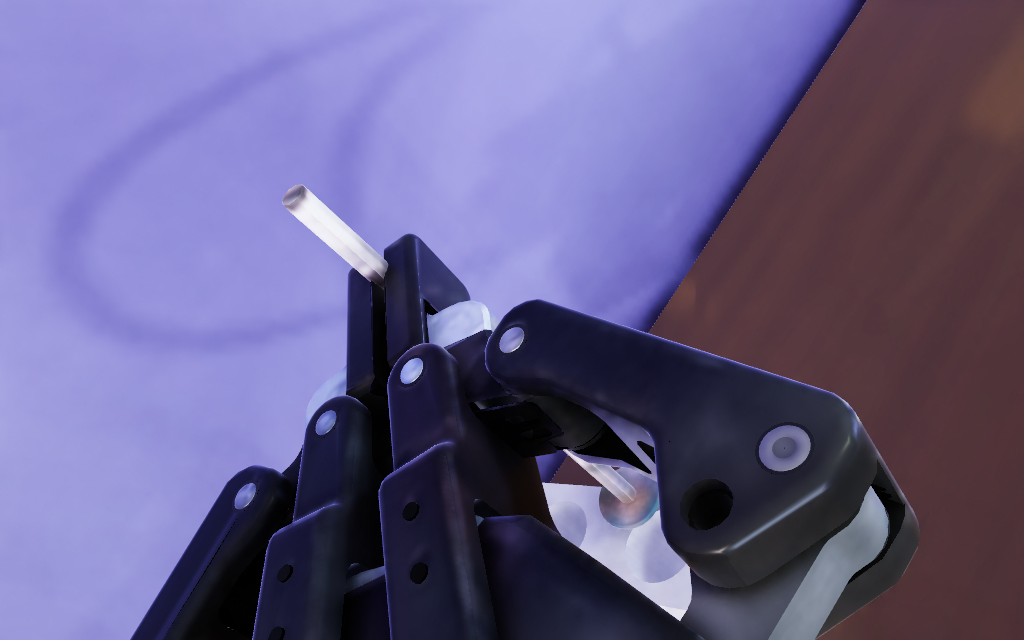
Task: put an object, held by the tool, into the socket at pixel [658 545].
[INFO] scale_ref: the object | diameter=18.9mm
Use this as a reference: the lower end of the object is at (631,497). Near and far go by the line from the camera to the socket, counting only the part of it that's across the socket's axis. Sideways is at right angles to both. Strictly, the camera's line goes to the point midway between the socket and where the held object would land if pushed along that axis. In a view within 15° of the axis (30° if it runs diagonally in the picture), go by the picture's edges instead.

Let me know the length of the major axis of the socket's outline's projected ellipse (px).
78 px
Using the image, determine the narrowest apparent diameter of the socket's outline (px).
63 px
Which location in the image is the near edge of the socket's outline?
(683,567)
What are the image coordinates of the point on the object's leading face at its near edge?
(653,516)
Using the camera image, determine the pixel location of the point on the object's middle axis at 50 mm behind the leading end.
(539,416)
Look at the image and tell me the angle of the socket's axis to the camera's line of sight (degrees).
39 degrees
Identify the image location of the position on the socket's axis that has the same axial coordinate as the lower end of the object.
(645,534)
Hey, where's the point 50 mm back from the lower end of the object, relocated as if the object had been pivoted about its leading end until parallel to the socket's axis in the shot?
(527,406)
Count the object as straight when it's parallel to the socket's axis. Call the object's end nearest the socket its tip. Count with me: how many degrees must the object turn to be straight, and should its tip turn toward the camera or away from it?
7 degrees, toward the camera.
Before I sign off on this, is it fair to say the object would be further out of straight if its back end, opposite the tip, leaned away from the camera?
No
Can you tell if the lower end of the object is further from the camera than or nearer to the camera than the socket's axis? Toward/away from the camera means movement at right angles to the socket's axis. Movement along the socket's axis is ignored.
further
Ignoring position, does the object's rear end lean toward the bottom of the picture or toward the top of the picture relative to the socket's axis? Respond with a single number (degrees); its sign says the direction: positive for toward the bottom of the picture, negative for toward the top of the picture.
0
